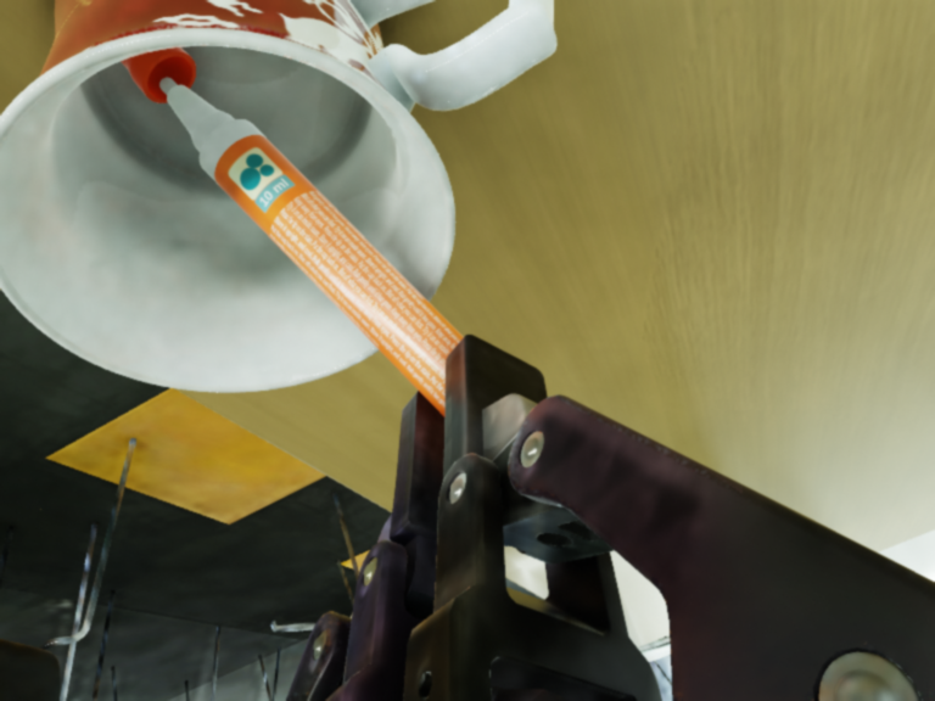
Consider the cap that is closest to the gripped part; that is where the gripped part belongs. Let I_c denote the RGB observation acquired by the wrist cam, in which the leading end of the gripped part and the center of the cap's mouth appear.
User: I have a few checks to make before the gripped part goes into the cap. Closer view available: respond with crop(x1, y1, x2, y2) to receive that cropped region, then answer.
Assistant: crop(100, 20, 250, 170)
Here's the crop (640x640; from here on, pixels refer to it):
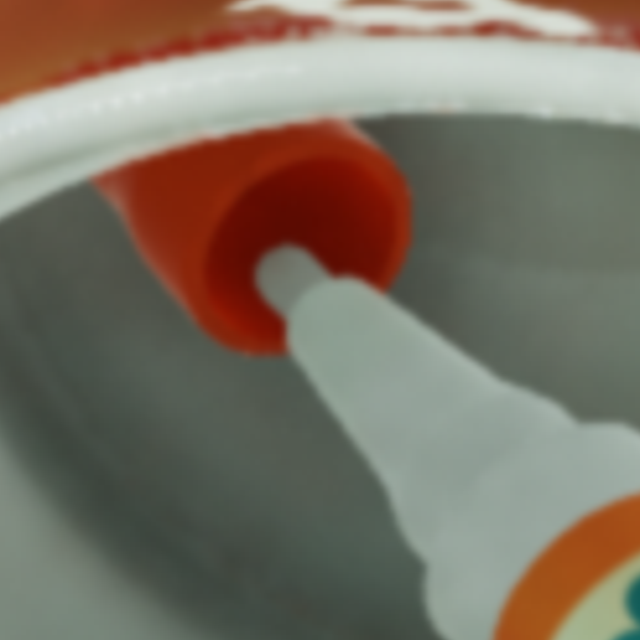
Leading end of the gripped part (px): (276, 264)
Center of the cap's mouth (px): (302, 250)
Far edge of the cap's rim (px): (355, 304)
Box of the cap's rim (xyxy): [205, 156, 395, 338]
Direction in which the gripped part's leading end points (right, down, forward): [-0.70, -0.70, 0.12]
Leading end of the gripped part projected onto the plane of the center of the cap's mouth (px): (258, 247)
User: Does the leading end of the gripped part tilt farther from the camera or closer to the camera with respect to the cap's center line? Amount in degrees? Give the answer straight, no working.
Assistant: Farther, 2°
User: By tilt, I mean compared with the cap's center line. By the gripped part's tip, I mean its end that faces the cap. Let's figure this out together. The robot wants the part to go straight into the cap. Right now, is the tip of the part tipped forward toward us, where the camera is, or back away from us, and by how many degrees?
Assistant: Back away from us, 2 degrees.
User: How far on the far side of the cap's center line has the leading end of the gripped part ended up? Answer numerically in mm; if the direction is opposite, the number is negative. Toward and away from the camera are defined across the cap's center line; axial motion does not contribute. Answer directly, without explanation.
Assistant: -3
